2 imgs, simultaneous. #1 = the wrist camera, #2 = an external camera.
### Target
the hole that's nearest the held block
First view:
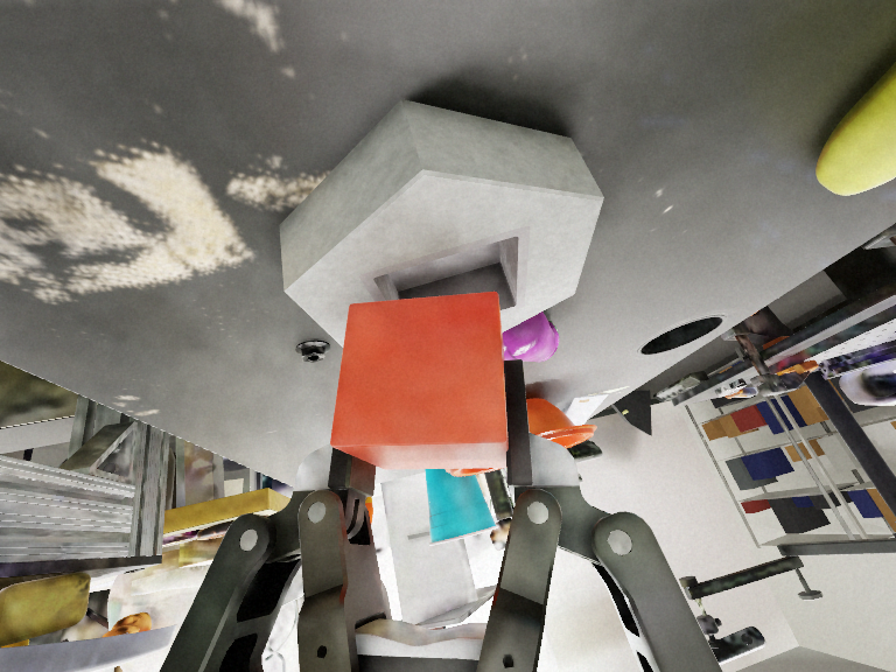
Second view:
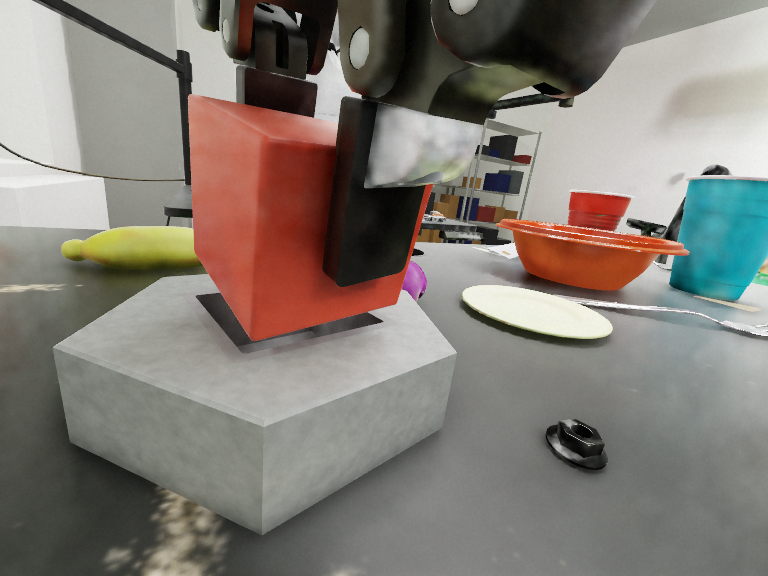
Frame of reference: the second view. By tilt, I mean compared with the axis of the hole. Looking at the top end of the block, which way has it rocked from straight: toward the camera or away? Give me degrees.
Toward the camera, 14°

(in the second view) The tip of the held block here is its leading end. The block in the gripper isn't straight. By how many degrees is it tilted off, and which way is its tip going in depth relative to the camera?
14°, tip away from the camera

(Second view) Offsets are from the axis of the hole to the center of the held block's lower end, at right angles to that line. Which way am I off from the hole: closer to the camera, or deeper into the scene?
Closer to the camera.

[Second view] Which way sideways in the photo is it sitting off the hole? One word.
right

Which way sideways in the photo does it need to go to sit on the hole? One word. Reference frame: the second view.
left

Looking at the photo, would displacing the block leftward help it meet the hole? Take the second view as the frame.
Yes

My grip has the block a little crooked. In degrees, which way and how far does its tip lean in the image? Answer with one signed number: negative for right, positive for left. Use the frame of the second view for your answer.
4°

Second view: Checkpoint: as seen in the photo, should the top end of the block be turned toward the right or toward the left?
left

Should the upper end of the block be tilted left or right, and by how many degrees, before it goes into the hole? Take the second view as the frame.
Left, 4 degrees
